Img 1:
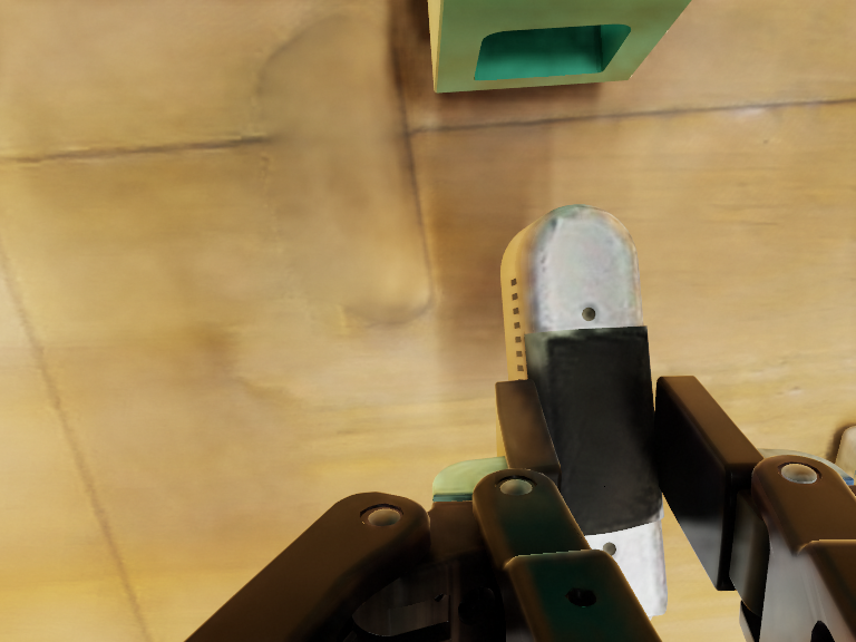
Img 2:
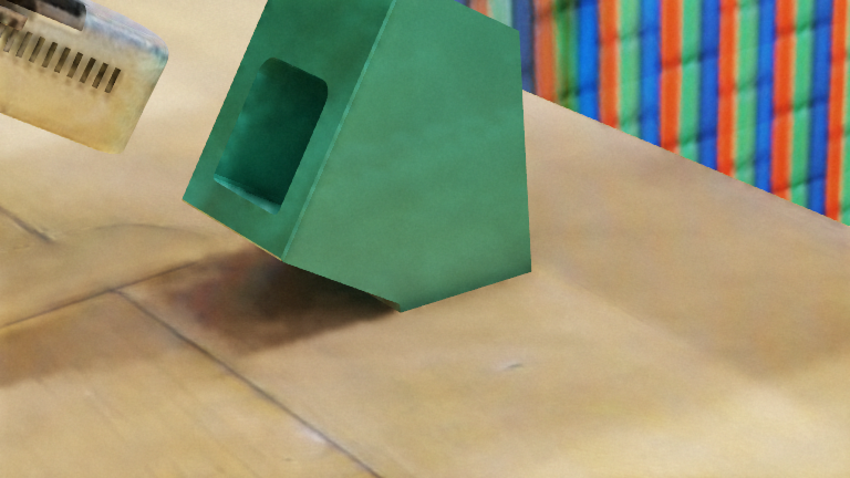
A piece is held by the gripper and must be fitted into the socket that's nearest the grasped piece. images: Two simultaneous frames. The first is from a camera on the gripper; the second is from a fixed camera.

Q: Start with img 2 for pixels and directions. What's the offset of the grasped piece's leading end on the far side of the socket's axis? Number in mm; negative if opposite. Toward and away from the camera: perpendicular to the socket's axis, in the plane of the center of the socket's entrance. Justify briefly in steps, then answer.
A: Img 2: leading end at (142, 95), socket at (271, 133)
Img 1: leading end at (562, 211), socket at (548, 54)
Let g be the gap along the axis, d the offset away from img 2's camera, and s the offset downward in img 2
s ≈ 2.5 mm
In img 2 it looks 26.4 mm out along the axis: 0.84 g + 0.54 d = 26.4
In img 1 it looks 0.4 mm across the axis (right is positive): -0.99 d - 0.12 s = 0.4
Solving: g = 31.9 mm, d = -0.7 mm
Answer: -0.7
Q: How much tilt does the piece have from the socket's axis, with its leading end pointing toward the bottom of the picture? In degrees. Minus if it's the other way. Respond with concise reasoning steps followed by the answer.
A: Leading end at (142, 95)
30 mm back along its center line: (13, 43)
If it were straight, that would be at (12, 44)
The difference has a component of 0.9 px toward the top of the picture
At about 5.27 px/mm, that's 0.9 / 5.27 = 0.2 mm
Its rear end leans asin(0.2 / 30) = 0° that way
Answer: 0
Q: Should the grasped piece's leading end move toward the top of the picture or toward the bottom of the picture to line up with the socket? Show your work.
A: Leading end at (142, 95), socket at (271, 133)
Gap along the axis ≈ 31.8 mm
Pushed straight in, it lands at (268, 145)
Its miss has a component of 12.3 px toward the bottom of the picture
Scale that way ≈ 4.86 px/mm
Offset = 12.3 / 4.86 = 2.5 mm
Answer: Up
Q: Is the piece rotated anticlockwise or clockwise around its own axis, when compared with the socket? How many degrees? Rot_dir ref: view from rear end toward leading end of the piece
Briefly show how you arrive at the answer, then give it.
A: Across its leading end, its midline runs from (116, 147) to (167, 43)
Matched to the socket, that would run from (118, 148) to (165, 41)
So it's rolled about 5° clockwise
Answer: Clockwise, 5°
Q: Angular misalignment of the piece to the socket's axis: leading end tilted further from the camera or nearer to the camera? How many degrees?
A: Further, 1°
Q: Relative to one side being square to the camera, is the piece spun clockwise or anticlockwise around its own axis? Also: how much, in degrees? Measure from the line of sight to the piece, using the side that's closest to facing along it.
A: Clockwise, 9°
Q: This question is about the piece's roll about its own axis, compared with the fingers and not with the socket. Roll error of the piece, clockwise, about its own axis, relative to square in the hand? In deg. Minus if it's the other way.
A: 6
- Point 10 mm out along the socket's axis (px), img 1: (551, 103)
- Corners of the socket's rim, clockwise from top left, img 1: (483, 32), (637, 22), (602, 72), (473, 81)
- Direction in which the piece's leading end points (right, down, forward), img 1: [-0.08, -1.00, 0.03]
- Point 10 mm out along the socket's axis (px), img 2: (232, 117)
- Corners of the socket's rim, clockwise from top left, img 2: (266, 52), (334, 84), (276, 216), (211, 179)
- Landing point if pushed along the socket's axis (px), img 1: (550, 58)
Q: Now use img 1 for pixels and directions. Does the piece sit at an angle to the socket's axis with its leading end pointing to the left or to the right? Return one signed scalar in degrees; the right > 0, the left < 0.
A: -1
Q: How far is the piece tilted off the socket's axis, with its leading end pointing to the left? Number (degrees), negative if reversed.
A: 1
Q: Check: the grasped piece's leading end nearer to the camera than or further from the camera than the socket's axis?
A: Further
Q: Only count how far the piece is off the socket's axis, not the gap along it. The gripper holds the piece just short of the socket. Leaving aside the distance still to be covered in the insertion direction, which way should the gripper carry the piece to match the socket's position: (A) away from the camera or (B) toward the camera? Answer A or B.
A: B
